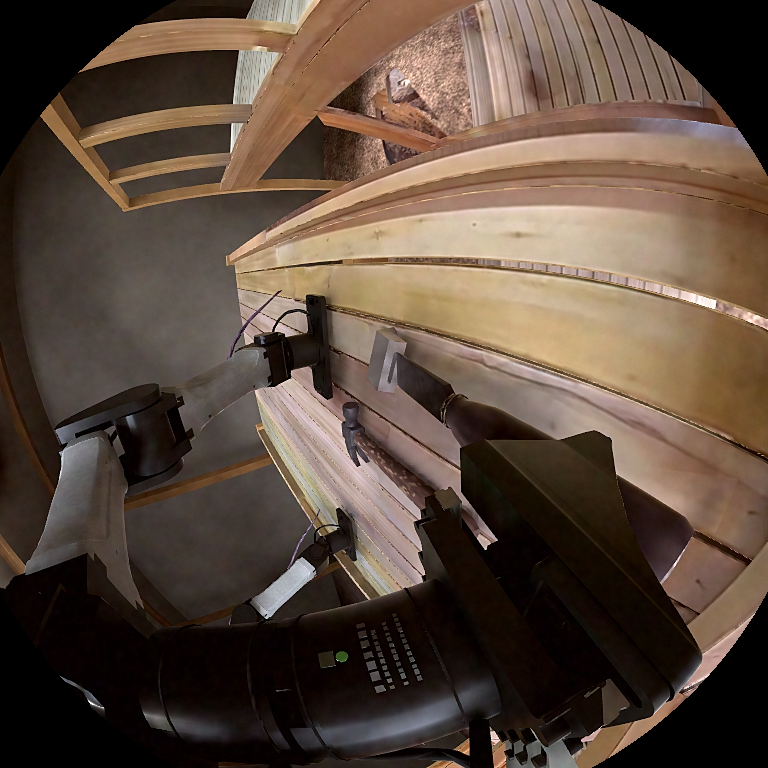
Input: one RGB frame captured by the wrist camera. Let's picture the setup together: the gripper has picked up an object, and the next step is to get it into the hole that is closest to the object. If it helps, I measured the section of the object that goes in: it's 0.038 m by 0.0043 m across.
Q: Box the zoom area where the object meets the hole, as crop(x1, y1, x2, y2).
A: crop(350, 300, 500, 450)
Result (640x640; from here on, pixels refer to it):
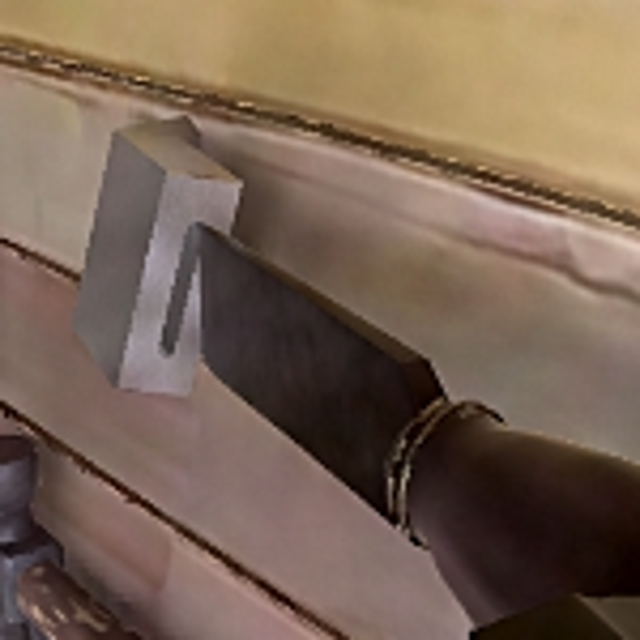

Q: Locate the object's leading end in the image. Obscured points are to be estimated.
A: (200, 292)

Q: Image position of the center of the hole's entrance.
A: (180, 290)

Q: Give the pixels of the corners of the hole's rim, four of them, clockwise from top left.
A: (188, 221), (205, 223), (173, 358), (156, 356)

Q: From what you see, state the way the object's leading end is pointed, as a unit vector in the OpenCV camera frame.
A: [-0.33, -0.31, 0.89]

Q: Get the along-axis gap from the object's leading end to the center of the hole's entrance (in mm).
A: 15.8

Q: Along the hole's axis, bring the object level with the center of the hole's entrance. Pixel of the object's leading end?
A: (180, 272)

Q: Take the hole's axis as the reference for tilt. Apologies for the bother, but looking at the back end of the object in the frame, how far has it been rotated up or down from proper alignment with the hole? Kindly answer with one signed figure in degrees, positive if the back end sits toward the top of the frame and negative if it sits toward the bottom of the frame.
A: +4°

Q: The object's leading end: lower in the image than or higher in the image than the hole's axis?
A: higher

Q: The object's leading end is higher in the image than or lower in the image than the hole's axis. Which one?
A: higher

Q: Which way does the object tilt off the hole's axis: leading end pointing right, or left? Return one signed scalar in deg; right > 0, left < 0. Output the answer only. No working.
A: -2

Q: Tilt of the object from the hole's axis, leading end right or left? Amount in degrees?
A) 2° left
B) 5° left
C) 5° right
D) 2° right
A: A

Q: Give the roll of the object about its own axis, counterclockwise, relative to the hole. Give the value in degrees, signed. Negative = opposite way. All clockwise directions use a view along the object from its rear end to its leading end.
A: +15
